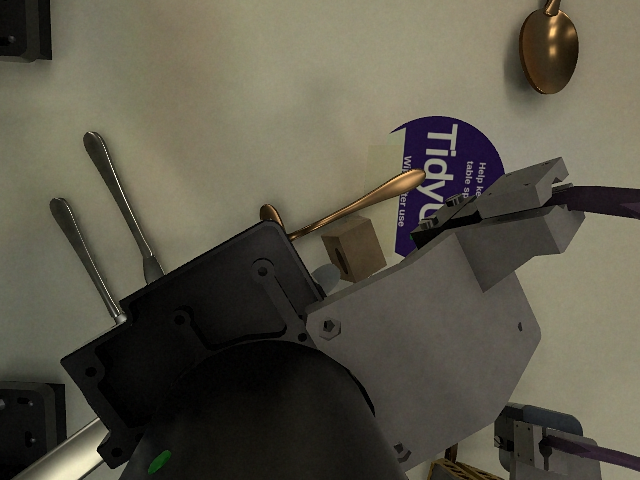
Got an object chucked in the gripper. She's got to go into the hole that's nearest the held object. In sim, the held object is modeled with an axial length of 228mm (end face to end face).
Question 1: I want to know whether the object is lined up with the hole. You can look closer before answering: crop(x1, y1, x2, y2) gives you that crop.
crop(280, 210, 380, 310)
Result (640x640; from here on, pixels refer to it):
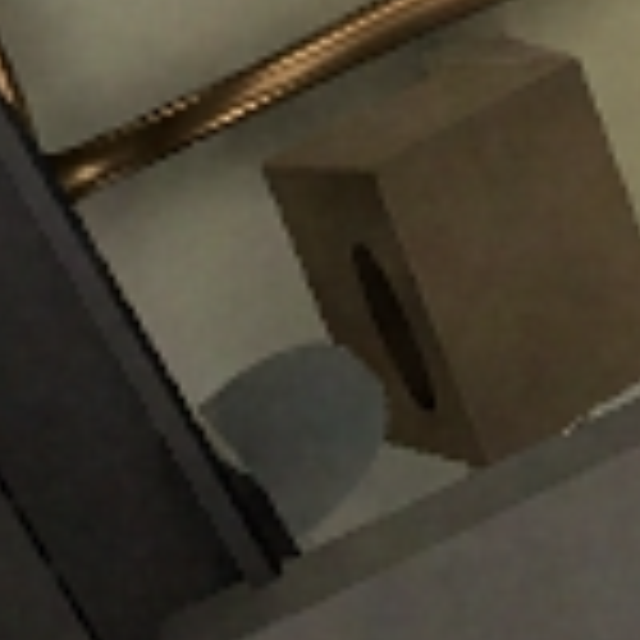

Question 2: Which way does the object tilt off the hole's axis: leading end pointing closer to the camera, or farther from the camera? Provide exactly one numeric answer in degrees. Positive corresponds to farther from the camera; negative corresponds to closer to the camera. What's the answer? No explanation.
2.9

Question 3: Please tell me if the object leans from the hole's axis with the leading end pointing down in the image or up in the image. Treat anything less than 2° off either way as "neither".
Up

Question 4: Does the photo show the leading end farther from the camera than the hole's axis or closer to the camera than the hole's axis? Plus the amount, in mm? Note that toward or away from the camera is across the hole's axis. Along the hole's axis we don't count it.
9.6 mm closer

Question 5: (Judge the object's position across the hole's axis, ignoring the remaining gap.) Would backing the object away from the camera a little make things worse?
No
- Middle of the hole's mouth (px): (393, 328)
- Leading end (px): (370, 380)
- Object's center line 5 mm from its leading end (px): (333, 407)
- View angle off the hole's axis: 65.1°
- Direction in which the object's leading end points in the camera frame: [0.75, -0.49, 0.45]
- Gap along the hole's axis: 9.5 mm
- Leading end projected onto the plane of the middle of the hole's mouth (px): (445, 337)
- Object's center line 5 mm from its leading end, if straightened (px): (330, 404)
